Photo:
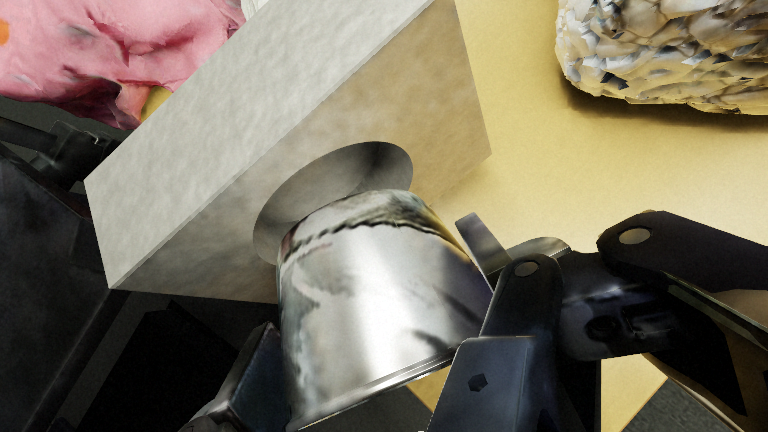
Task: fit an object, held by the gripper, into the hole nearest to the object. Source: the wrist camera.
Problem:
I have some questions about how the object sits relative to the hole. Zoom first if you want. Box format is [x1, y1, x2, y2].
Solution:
[160, 12, 580, 432]
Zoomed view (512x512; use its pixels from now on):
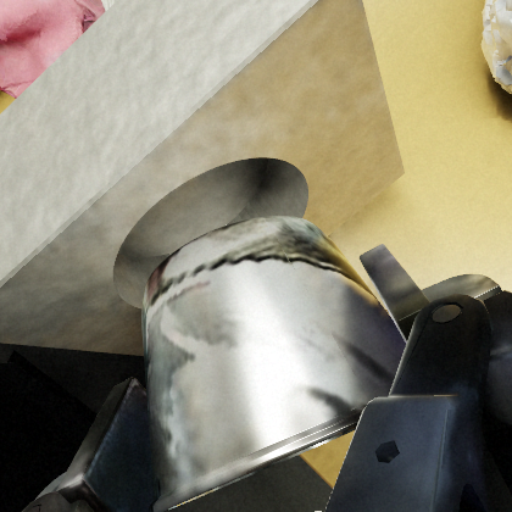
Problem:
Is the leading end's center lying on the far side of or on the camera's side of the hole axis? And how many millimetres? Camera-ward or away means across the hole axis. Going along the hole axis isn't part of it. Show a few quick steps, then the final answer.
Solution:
Leading end at (235, 266), hole at (219, 243)
Gap along the axis ≈ 10.4 mm
Pushed straight in, it lands at (219, 242)
Its miss has a component of 0.4 px towards the camera
Scale that way ≈ 1.59 px/mm
Offset = 0.4 / 1.59 = 0.3 mm
Final answer: Camera's side, 0.3 mm
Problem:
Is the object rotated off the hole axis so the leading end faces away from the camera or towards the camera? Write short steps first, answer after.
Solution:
If it were straight, the object would be seen about 63° from end-on
It's seen about 66° from end-on
Its rear end leans 66 - 63 = 3° away from the camera, so its leading end points towards the camera
Final answer: Towards
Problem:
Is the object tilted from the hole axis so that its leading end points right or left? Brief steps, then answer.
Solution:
Leading end at (235, 266)
50 mm back along its center line: (296, 427)
If it were straight, that would be at (328, 408)
The difference has a component of 37.4 px left
At about 3.83 px/mm, that's 37.4 / 3.83 = 9.8 mm
Its rear end leans asin(9.8 / 50) = 11° that way, so its leading end points right
Final answer: Right
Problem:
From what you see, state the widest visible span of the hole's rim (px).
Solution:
220 px
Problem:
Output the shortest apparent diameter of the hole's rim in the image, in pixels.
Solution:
115 px
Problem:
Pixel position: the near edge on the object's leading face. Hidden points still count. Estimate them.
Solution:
(208, 228)
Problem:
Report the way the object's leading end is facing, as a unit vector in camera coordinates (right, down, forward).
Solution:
[-0.36, -0.83, 0.42]
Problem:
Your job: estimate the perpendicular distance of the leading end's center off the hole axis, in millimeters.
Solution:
0.2 mm
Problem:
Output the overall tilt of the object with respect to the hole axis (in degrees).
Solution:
12°
